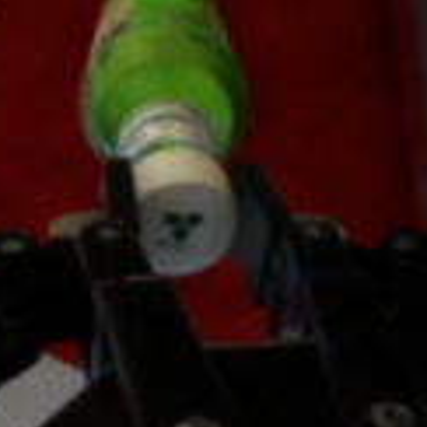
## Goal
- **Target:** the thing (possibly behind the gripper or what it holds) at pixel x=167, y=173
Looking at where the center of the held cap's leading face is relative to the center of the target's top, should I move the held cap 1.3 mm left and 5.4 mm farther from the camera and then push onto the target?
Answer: No. Tilt the held cap's rear end 5 degrees left and 4 degrees closer to the camera, pivoting on its leading end. Then make that move, and guide it straight on.
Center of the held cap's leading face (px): (173, 194)
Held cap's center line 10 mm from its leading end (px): (178, 215)
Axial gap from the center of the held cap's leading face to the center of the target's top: 23.5 mm
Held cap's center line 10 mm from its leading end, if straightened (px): (174, 213)
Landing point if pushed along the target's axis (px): (171, 157)
